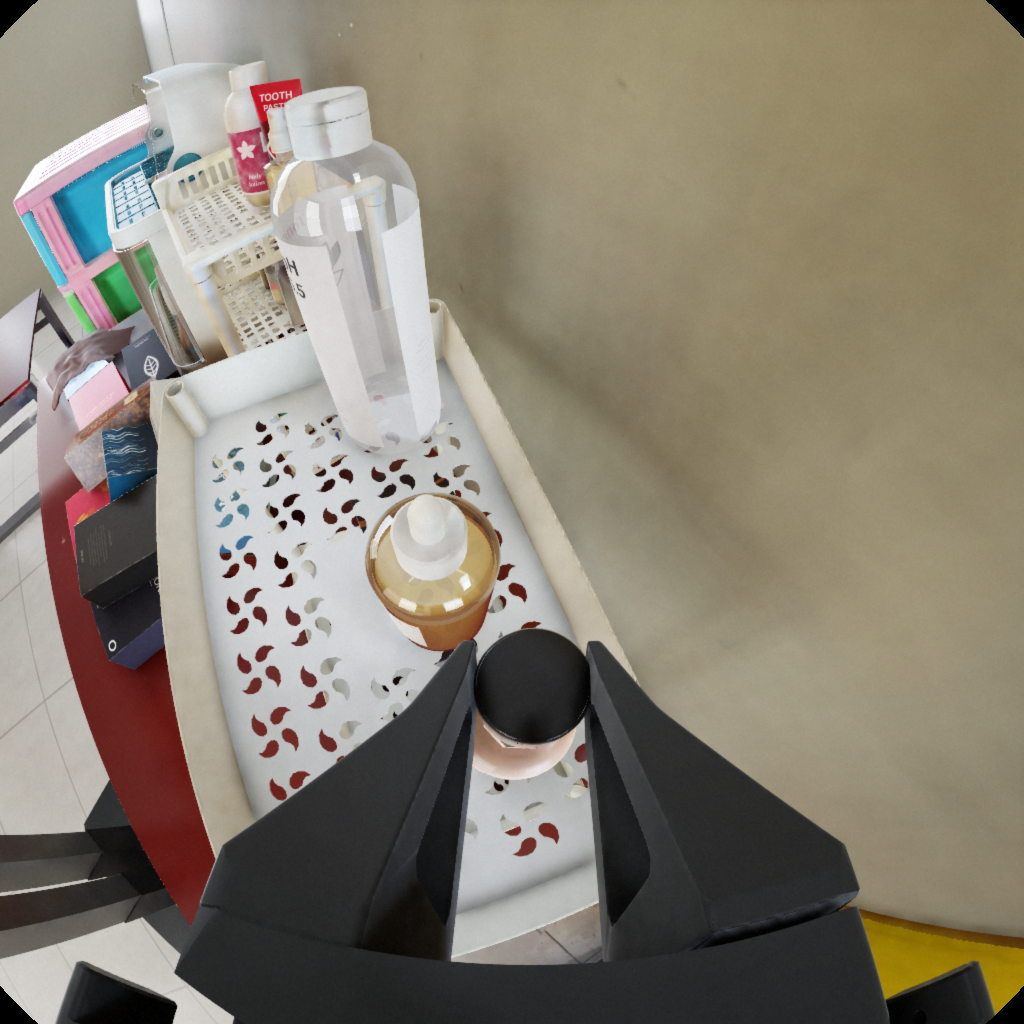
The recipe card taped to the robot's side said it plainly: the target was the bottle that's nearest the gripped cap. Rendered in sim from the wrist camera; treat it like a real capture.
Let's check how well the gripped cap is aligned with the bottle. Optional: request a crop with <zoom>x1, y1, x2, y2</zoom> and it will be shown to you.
<zoom>450, 590, 630, 770</zoom>
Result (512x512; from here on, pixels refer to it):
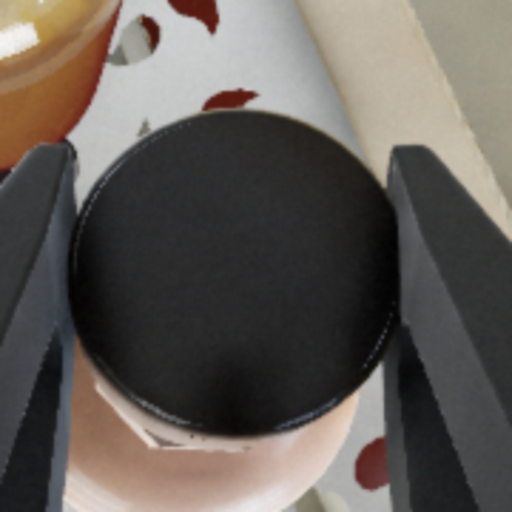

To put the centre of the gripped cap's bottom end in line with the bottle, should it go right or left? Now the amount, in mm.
0.6 mm left

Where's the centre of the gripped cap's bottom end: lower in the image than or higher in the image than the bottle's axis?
higher

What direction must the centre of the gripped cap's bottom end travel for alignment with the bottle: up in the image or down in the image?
down

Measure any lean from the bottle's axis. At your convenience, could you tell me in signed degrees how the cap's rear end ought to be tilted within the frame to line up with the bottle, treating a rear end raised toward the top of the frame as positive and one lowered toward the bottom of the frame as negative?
-1.8°

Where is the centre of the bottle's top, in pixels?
[208, 343]

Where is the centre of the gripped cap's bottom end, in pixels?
[222, 305]

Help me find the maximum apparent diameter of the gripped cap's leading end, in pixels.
296

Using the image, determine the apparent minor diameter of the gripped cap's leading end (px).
284

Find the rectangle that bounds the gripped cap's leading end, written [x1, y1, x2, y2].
[74, 164, 369, 449]

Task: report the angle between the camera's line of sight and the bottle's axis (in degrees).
7.0

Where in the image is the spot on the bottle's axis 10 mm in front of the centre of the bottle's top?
[220, 335]

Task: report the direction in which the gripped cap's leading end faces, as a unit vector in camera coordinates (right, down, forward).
[0.02, 0.49, 0.87]

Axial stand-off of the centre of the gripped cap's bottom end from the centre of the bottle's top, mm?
Hard to tell when looking along the axis: about 4 to 18 mm. A look from the side would settle it.

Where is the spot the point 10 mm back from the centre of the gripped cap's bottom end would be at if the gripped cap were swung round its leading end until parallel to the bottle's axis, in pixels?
[236, 293]

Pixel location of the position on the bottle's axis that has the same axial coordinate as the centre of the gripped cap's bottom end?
[216, 337]

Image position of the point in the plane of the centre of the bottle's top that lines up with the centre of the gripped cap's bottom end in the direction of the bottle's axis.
[214, 312]

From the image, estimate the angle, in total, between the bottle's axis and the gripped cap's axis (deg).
6.0
